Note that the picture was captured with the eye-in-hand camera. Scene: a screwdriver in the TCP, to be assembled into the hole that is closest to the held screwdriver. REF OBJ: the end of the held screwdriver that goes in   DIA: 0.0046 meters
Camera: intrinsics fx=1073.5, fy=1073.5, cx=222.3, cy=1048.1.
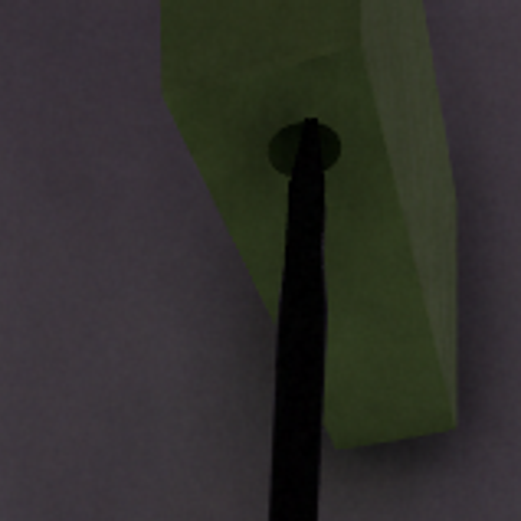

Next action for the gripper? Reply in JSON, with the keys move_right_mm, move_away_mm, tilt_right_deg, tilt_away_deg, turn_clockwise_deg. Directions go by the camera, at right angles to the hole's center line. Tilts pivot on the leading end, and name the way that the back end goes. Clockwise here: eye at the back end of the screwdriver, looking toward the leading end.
{"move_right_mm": -0.7, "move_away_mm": 6.8, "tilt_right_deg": 3, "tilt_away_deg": 2, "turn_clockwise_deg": 0}
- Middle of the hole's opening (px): [304, 150]
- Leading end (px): [311, 122]
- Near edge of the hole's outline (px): [303, 121]
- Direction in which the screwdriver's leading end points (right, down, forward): [0.04, -1.00, -0.05]
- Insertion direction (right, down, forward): [-0.02, -1.00, -0.08]
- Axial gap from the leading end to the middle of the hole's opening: 2.5 mm
